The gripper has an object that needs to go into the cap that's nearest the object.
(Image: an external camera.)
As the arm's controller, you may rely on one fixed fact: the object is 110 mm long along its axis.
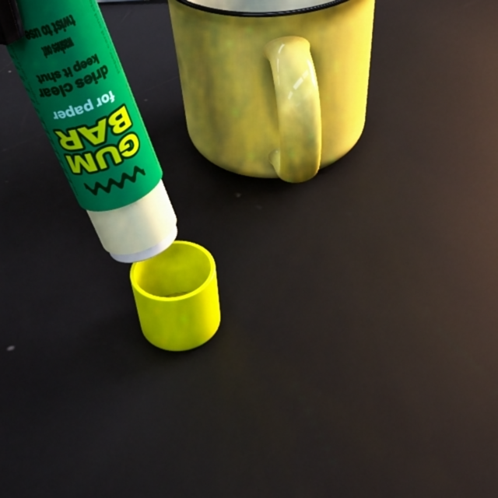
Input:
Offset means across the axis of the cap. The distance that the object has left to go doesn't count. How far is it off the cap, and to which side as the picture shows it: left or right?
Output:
8 mm to the left

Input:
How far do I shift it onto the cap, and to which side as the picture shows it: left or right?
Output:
8 mm to the right

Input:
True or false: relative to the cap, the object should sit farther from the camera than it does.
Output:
False

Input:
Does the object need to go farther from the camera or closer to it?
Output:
Closer to the camera, by 4 mm.

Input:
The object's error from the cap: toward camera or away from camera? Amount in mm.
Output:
Away from camera, 4 mm.

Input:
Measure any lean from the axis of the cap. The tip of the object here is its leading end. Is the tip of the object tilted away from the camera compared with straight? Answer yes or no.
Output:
no

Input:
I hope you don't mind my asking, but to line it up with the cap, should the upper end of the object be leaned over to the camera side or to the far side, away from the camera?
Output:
Camera side

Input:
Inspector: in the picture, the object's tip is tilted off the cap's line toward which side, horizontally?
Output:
Right
